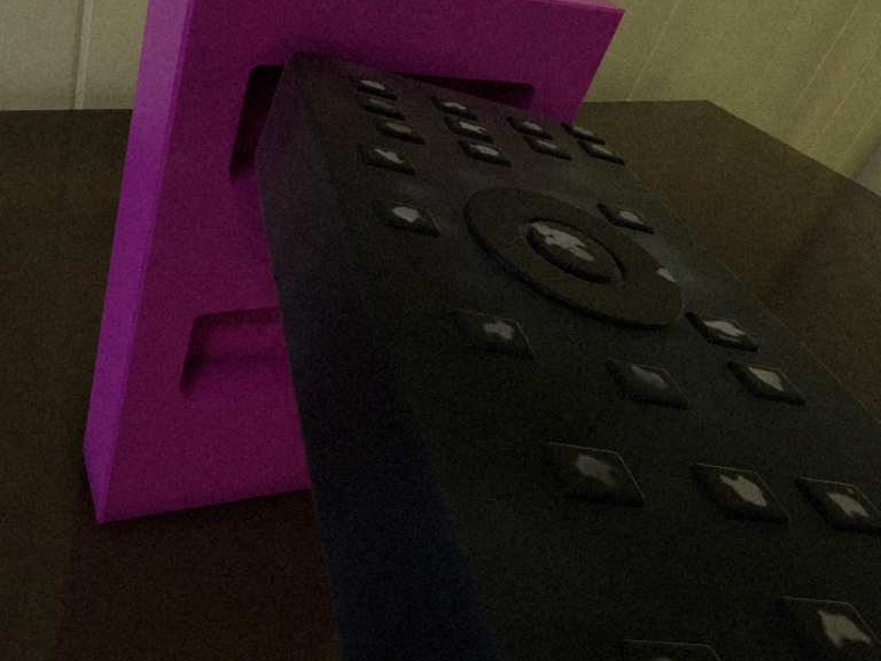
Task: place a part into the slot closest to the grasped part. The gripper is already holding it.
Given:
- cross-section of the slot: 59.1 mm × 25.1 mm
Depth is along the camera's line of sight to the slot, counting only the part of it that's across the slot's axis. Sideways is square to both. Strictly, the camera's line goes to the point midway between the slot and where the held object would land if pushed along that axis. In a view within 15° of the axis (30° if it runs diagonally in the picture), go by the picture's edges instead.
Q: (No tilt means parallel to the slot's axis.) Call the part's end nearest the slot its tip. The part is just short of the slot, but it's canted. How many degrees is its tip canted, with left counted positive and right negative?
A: -7°

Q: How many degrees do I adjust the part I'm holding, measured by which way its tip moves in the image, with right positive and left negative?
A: -7°

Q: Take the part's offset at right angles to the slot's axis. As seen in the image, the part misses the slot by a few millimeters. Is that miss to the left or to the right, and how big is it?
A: To the right, 4 mm

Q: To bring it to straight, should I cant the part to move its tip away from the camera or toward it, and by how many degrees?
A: Tip toward the camera, 12°

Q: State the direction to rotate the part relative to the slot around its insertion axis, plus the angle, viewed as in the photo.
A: counterclockwise, 5°

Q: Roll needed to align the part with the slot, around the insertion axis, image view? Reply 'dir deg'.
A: ccw 5
